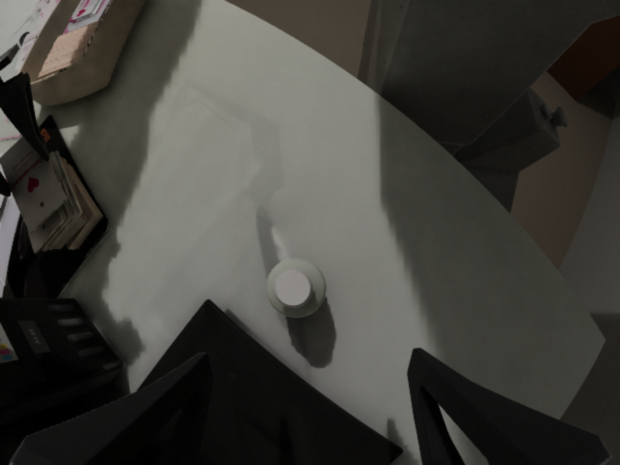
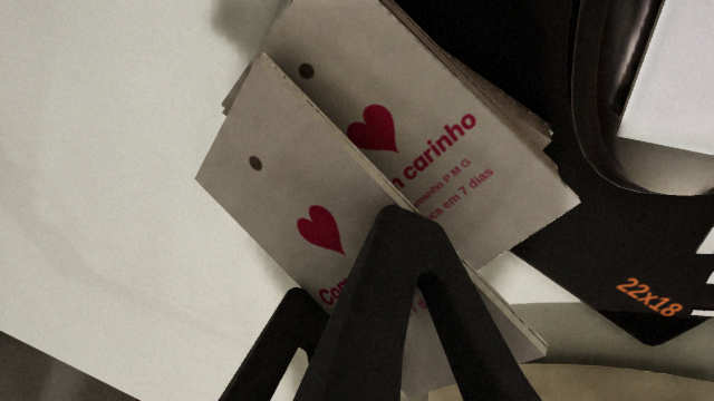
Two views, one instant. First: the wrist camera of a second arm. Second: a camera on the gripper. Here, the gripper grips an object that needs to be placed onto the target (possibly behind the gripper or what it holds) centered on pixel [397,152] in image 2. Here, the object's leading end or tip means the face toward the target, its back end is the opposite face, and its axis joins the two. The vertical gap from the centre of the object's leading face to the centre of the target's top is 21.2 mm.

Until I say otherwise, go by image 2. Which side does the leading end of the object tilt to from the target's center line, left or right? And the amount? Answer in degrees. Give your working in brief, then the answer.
Leading end at (350, 247)
10 mm back along its center line: (329, 270)
If it were straight, that would be at (342, 273)
The difference has a component of 12.9 px left
At about 4.24 px/mm, that's 12.9 / 4.24 = 3.0 mm
Its back end leans asin(3.0 / 10) = 17° that way, so its leading end points right
=> Right, 17 degrees
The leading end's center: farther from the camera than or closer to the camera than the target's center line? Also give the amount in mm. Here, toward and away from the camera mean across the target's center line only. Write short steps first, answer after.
Image 2: leading end at (350, 247), target at (397, 152)
Image 1: leading end at (30, 178), target at (36, 201)
Let g be the gap along the axis, d the offset away from image 2's camera, and s the offset to the right in image 2
s ≈ -4.8 mm
In image 2 it looks 26.0 mm out along the axis: 0.44 g + 0.89 d + 0.04 s = 26.0
In image 1 it looks 12.1 mm out along the axis: 0.81 g - 0.11 d + 0.58 s = 12.1
Solving: g = 21.0 mm, d = 19.1 mm
=> Farther, 19.1 mm
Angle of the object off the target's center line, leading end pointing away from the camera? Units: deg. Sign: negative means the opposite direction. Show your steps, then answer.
Leading end at (350, 247)
10 mm back along its center line: (329, 270)
If it were straight, that would be at (342, 273)
The difference has a component of 3.1 px farther from the camera
At about 3.12 px/mm, that's 3.1 / 3.12 = 1.0 mm
Its back end leans asin(1.0 / 10) = 6° that way, so its leading end points closer to the camera
=> -6
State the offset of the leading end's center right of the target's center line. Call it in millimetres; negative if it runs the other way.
-4.8
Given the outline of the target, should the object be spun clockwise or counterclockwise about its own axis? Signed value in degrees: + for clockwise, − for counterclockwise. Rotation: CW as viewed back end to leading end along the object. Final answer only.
3
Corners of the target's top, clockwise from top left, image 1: (41, 153), (62, 221), (34, 253), (15, 184)
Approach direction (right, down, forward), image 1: [0.01, 0.16, 0.99]
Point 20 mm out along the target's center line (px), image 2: (388, 189)
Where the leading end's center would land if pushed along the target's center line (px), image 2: (364, 202)
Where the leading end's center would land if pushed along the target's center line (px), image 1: (45, 184)
